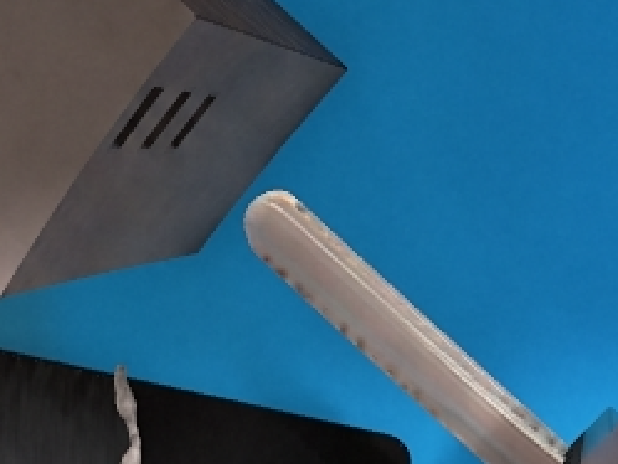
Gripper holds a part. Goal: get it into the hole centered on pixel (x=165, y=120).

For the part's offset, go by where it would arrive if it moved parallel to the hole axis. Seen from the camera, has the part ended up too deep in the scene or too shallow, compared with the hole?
Too shallow

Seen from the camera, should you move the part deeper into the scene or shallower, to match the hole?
Deeper
